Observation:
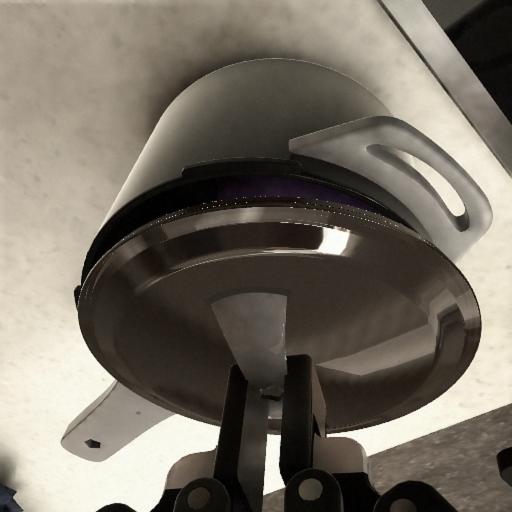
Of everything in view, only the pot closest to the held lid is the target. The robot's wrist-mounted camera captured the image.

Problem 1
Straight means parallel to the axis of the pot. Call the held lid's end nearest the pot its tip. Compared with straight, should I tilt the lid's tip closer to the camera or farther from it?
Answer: Farther from the camera.
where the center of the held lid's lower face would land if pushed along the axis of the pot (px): [278, 310]
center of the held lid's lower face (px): [276, 332]
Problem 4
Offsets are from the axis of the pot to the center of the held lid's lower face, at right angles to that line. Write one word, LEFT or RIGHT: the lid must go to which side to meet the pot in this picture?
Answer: LEFT
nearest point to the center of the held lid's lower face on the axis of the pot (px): [259, 346]
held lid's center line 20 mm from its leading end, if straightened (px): [271, 388]
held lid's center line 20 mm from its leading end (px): [273, 393]
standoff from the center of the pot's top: 9 mm
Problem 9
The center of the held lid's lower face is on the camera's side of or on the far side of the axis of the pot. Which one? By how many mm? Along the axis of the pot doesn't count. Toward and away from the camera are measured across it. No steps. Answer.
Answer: camera's side, 7 mm
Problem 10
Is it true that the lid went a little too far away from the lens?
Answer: No
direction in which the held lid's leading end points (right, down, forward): [0.06, -0.74, 0.67]
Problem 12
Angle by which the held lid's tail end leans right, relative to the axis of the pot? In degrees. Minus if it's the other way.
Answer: 2
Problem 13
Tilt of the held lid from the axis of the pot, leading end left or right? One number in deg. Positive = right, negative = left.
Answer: -2
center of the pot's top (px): [261, 324]
